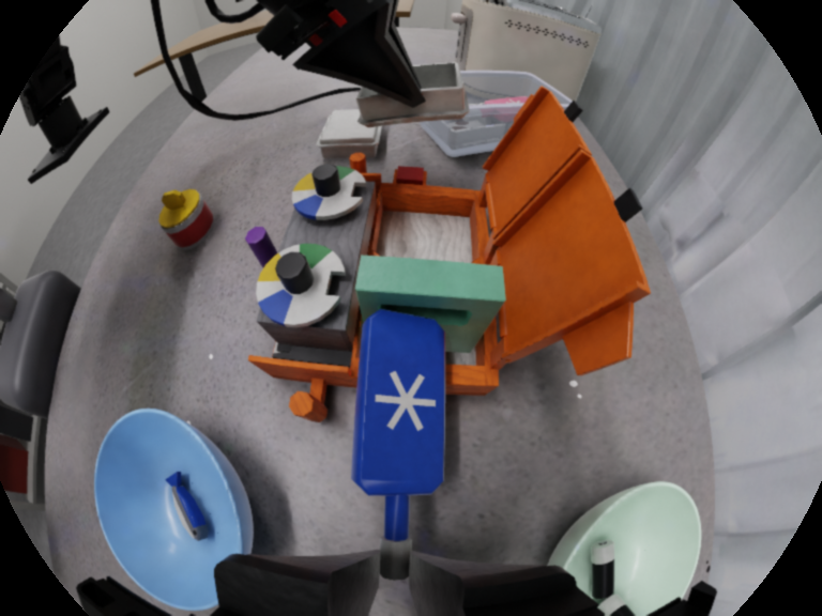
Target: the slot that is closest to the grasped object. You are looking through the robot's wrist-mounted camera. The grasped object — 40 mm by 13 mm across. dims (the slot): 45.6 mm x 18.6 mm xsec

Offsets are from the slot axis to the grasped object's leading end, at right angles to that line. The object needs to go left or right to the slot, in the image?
Right
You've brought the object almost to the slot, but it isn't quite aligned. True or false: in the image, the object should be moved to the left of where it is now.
False
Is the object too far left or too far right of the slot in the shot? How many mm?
Left, 9 mm
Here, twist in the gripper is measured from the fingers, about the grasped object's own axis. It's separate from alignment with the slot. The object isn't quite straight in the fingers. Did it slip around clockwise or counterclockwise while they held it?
It slipped around clockwise, 19 degrees.
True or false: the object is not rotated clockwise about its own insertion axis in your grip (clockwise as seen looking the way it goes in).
False
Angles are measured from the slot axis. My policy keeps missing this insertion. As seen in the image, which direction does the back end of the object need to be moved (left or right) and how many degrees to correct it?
Left, 2 degrees
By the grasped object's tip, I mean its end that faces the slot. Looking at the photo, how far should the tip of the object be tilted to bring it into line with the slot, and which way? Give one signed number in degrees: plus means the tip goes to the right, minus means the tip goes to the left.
2°
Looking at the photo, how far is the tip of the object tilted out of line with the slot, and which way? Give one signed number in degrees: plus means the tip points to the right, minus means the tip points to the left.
-2°
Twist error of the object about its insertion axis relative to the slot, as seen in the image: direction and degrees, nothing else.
clockwise 20°
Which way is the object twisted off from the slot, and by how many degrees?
Clockwise, 20°
